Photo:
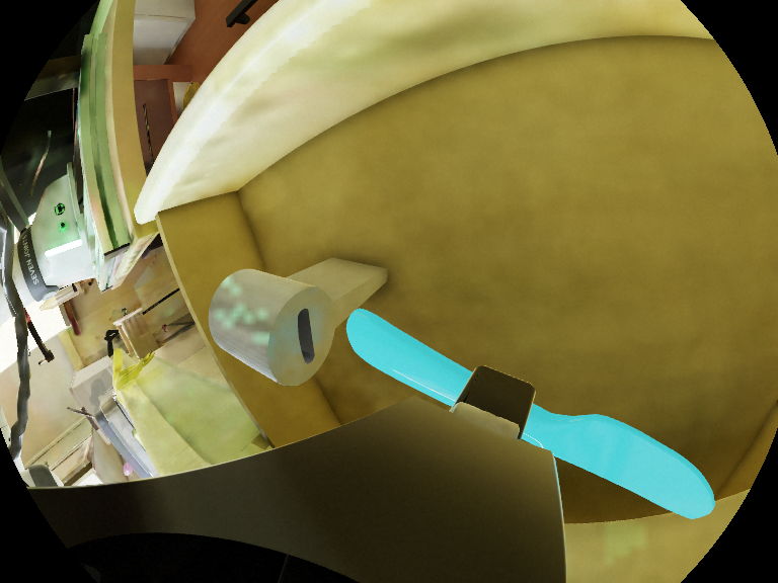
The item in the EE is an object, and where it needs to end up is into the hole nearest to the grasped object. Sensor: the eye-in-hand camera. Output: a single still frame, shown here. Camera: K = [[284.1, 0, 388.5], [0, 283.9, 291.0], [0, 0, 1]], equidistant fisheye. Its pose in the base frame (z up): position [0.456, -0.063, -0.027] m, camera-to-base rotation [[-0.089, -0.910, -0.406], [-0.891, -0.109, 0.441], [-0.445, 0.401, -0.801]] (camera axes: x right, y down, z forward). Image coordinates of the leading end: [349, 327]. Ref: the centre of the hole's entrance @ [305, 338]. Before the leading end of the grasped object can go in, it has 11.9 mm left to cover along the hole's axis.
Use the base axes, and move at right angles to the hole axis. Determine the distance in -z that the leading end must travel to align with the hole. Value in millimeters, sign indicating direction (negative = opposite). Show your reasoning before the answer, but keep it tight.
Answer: Move down in the image ≈ 11.6 mm, along [-0.73, 0.09, 0.68]
Move away from the camera ≈ -13.2 mm, along [-0.67, 0.08, -0.74]
z: 11.6 × 0.68 + -13.2 × -0.74 = 17.7 mm
So: -17.7

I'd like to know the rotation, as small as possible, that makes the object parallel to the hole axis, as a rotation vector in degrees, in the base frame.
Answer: [16, -2, 0]

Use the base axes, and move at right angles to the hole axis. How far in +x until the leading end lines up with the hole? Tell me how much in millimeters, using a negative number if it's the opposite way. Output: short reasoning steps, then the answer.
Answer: Move down in the image ≈ 11.6 mm, along [-0.73, 0.09, 0.68]
Move away from the camera ≈ -13.2 mm, along [-0.67, 0.08, -0.74]
x: 11.6 × -0.73 + -13.2 × -0.67 = 0.4 mm
So: 0.4

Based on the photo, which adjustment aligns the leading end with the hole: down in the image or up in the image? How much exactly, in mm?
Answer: Down, 11.6 mm

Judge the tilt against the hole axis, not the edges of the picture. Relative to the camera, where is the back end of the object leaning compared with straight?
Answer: Toward the camera

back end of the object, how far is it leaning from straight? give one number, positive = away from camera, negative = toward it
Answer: -12°

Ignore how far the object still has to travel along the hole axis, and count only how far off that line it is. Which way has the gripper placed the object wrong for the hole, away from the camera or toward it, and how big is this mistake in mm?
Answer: Away from the camera, 13.2 mm.

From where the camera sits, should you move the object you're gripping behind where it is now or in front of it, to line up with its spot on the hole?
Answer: In front

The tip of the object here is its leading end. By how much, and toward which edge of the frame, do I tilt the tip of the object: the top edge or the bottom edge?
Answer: 11° toward the bottom edge

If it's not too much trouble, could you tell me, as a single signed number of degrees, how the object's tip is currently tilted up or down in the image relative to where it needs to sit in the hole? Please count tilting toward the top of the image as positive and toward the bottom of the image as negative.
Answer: +11°

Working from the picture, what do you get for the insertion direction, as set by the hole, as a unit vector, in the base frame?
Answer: [0.12, 0.99, 0.00]
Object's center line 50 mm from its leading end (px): [439, 379]
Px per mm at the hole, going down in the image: 2.2
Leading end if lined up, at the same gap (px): [327, 346]
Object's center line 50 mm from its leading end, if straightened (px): [454, 359]
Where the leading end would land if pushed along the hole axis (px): [329, 320]
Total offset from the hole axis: 17.6 mm
